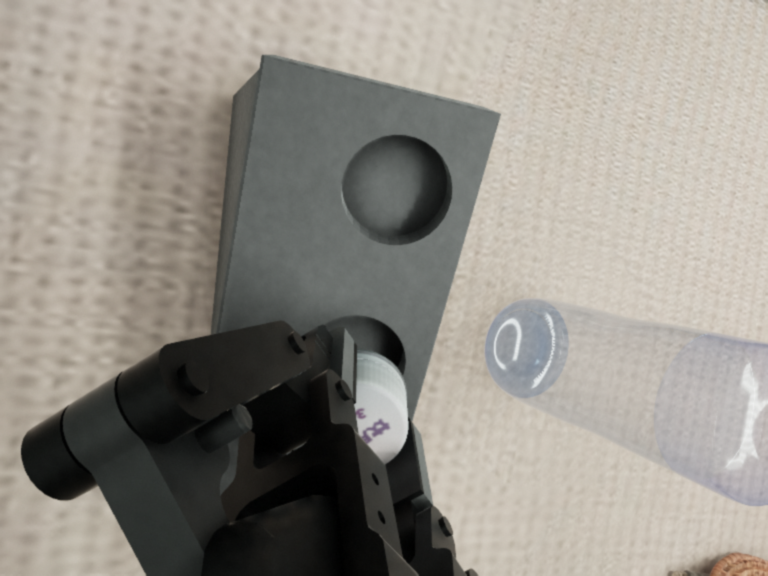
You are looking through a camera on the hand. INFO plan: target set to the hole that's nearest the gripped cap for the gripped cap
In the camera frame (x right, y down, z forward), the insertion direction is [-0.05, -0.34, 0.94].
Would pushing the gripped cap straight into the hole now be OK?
Yes. It's lined up and straight, so guide it straight in.
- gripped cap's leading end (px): (355, 394)
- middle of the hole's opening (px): (354, 362)
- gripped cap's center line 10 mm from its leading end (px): (355, 411)
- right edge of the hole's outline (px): (405, 361)
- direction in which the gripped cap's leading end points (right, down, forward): [-0.04, -0.35, 0.94]
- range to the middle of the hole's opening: 21.9 cm
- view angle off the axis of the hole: 26.7°
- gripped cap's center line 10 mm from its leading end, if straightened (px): (356, 411)
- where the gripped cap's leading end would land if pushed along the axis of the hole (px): (355, 363)
